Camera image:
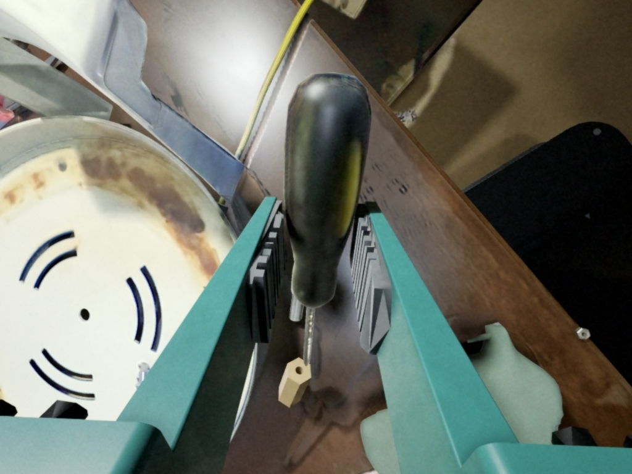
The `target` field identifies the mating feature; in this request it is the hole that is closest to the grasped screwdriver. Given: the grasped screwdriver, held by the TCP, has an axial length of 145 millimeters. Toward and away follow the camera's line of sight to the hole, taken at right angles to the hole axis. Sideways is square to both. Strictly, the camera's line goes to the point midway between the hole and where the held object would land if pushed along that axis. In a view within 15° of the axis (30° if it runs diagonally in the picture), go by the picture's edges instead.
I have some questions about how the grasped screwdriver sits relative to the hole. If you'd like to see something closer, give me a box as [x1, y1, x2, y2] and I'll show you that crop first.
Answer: [260, 320, 360, 420]
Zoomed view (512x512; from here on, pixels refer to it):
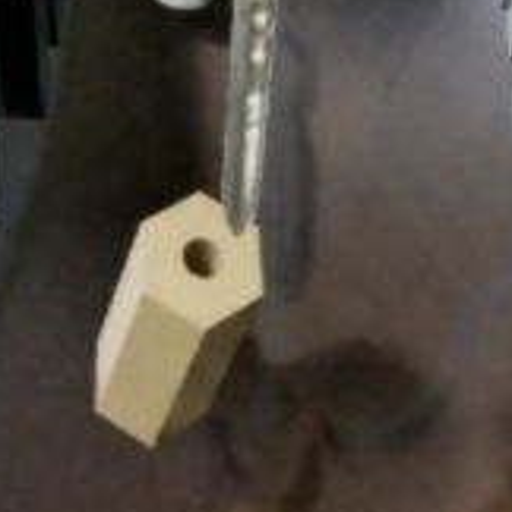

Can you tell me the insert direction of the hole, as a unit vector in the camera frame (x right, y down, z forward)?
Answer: [-0.25, 0.79, 0.56]

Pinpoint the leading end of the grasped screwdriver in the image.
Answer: (237, 232)

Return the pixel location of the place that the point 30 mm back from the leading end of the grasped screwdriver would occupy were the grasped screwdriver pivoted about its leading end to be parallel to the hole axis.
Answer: (304, 82)

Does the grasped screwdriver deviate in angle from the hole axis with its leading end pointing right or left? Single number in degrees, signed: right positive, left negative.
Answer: 9.9

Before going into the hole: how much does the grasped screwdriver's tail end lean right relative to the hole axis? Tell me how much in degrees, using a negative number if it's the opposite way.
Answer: -9.9

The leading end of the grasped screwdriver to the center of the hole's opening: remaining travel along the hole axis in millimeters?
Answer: 11.1 mm

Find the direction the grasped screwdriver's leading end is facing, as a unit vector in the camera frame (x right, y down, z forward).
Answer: [-0.08, 0.84, 0.54]

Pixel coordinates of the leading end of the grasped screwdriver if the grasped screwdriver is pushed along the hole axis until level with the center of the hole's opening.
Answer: (216, 280)

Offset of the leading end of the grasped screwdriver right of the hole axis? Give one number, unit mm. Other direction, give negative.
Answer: 2.5

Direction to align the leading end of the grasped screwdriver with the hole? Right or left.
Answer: Left

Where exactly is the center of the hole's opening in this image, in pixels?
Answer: (202, 258)

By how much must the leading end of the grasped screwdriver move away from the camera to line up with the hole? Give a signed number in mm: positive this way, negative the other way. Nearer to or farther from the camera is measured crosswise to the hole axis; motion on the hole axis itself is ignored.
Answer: 1.7

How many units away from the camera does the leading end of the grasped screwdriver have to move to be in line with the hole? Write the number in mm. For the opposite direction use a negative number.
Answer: 1.7

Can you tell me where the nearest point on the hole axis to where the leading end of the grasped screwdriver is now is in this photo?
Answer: (222, 210)
